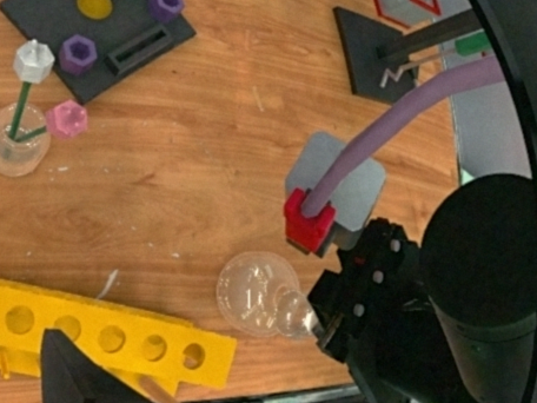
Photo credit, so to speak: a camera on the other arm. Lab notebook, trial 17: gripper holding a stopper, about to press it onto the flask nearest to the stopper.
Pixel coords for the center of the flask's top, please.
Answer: [286, 299]
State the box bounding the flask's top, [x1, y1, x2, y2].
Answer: [272, 281, 299, 317]
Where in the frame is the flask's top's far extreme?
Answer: [298, 302]
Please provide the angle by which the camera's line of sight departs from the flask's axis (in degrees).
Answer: 38
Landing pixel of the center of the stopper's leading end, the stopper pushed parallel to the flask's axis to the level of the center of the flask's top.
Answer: [280, 310]
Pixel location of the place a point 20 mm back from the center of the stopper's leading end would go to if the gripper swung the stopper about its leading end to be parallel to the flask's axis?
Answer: [306, 317]
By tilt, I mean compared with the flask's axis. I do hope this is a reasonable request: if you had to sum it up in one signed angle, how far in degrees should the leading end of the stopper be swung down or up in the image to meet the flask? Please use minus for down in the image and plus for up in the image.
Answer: -3°
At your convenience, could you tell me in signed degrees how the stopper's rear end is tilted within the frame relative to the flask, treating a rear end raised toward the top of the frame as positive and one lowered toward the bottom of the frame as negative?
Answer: -3°
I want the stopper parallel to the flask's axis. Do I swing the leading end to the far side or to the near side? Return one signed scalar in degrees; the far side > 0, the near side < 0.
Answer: 1
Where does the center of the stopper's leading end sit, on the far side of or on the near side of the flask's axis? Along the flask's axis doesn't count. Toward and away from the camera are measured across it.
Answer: Near side
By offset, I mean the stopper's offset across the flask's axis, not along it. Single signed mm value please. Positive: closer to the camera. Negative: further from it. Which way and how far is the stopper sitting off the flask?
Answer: 3
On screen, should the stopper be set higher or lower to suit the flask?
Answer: higher
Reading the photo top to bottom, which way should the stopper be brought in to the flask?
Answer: Toward the top
